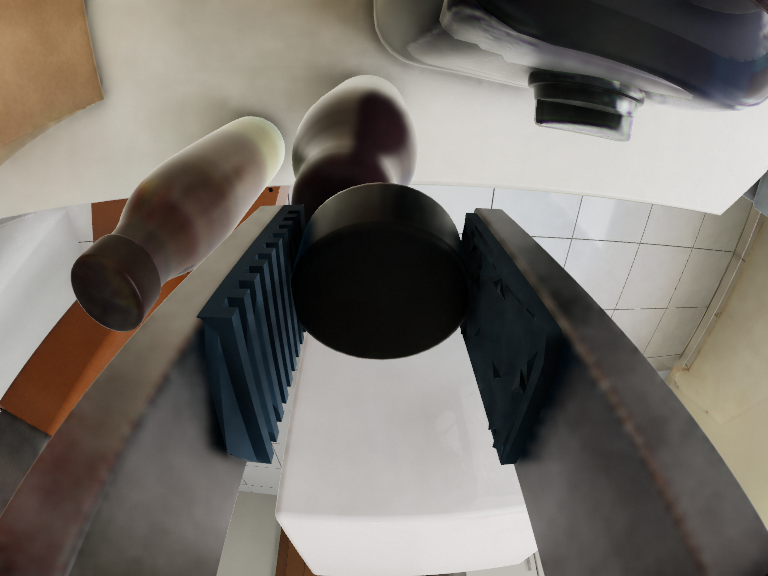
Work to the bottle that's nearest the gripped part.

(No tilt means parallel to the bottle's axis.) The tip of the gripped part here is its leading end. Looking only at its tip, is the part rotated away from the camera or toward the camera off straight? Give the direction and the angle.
Toward the camera, 6°

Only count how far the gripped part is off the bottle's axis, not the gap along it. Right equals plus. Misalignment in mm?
10 mm
